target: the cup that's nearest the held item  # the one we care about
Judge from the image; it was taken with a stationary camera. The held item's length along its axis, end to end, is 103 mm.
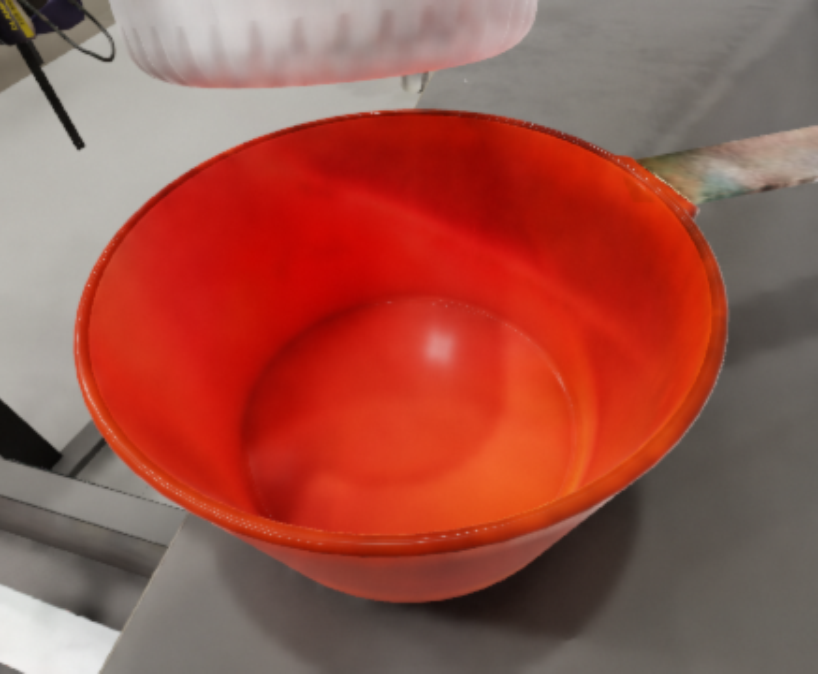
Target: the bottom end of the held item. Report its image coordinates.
[337, 57]
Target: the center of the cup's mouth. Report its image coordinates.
[392, 249]
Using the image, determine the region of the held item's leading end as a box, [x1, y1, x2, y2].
[147, 34, 524, 94]
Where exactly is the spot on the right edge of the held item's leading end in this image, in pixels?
[517, 41]
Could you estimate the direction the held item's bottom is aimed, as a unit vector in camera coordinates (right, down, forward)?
[0.07, 0.82, 0.57]
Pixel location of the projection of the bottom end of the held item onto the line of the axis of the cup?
[376, 98]
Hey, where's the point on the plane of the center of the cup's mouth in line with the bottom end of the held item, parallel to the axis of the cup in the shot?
[359, 200]
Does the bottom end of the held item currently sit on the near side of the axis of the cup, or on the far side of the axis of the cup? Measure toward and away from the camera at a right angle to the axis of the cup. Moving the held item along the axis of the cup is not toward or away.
Far side
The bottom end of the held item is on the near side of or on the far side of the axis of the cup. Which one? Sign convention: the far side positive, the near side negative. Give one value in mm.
14.2
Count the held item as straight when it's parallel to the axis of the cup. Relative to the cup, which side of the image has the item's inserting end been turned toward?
Left
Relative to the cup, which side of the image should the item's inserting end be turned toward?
Right
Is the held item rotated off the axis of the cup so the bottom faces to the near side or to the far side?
Near side
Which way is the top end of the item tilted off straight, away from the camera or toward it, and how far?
Away from the camera, 14 degrees
